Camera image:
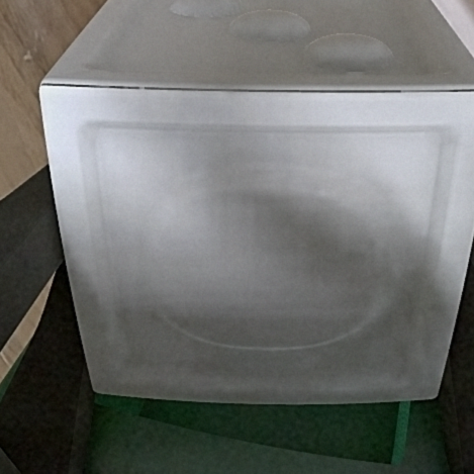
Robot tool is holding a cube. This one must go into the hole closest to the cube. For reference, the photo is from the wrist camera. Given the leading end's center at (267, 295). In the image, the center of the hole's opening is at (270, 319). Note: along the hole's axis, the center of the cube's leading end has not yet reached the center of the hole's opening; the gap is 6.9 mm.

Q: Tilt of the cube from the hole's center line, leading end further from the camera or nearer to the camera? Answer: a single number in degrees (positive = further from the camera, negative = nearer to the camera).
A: -5
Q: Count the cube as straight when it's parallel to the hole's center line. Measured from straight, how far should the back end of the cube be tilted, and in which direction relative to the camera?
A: 5°, toward the camera
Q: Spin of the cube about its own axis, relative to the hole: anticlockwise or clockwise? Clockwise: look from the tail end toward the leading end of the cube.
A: anticlockwise
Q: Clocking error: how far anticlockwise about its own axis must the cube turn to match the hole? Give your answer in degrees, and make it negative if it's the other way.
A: -13
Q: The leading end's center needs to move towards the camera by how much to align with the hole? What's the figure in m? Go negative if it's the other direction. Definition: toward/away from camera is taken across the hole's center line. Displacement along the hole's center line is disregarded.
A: 0.0000
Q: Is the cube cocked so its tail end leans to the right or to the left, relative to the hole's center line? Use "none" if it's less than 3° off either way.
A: none
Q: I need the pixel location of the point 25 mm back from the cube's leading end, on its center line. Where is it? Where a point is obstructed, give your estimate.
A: (268, 181)
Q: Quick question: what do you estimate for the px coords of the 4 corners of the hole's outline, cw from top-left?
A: (181, 209), (425, 242), (402, 465), (74, 396)
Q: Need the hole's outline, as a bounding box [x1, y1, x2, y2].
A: [74, 209, 425, 465]
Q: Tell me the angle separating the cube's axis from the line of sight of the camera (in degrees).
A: 48°
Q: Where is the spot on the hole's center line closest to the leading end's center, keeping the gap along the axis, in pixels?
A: (270, 295)
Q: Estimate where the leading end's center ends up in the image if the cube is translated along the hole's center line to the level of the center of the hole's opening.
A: (267, 319)
